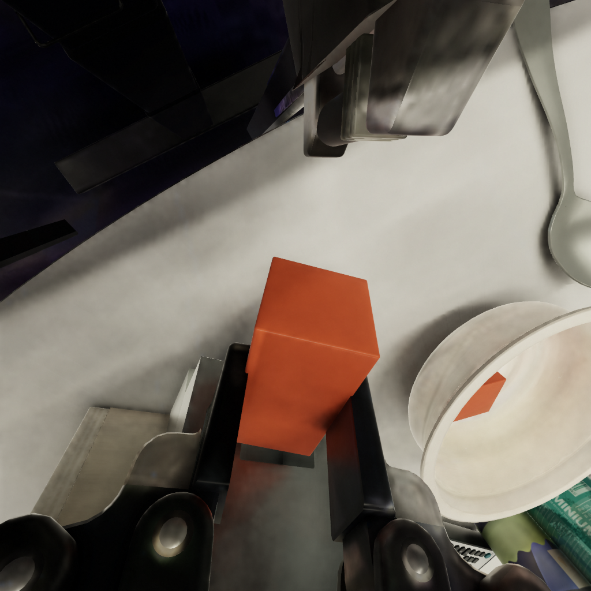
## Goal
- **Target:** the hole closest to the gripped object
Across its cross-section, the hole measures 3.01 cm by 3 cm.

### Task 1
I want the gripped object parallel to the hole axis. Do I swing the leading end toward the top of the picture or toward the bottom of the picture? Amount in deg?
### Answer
up, 5°
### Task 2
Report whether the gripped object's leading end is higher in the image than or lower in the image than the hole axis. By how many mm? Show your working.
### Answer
Leading end at (275, 410), hole at (280, 422)
Gap along the axis ≈ 7.0 mm
Pushed straight in, it lands at (269, 416)
Its miss has a component of 4.3 px toward the top of the picture
Scale that way ≈ 2.53 px/mm
Offset = 4.3 / 2.53 = 1.7 mm
Answer: higher, 1.7 mm
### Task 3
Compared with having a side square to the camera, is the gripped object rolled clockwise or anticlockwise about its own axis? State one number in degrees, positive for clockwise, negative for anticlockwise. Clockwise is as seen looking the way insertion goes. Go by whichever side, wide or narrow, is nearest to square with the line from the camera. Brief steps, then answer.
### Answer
Across its leading end, its midline runs from (238, 402) to (311, 417)
Square to the camera, that would run from (241, 394) to (310, 425)
So it's rolled about 13° anticlockwise
Answer: -13
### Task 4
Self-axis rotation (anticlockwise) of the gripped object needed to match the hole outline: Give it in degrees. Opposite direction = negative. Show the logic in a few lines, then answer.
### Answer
Across its leading end, its midline runs from (238, 402) to (311, 417)
Matched to the hole, that would run from (238, 406) to (311, 413)
So it's rolled about 7° clockwise
Answer: 7
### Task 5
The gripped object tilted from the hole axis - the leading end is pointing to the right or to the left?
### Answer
right
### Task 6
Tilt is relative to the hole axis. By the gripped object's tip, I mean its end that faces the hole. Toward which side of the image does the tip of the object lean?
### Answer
Right
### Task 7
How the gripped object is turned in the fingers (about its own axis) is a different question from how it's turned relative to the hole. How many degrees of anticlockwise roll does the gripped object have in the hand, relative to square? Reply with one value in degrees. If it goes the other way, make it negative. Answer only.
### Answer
-3
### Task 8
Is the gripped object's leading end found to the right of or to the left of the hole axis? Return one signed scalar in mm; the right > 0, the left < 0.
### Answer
-4.8
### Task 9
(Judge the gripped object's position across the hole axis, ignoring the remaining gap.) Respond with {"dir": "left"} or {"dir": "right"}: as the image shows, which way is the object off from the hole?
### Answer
{"dir": "left"}
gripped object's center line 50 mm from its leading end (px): (311, 324)
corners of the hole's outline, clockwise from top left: (248, 380), (311, 393), (314, 468), (239, 459)
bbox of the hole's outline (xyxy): [239, 380, 314, 468]
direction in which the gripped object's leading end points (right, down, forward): [-0.24, 0.73, 0.64]
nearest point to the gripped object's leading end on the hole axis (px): (287, 416)
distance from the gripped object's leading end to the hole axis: 5.1 mm
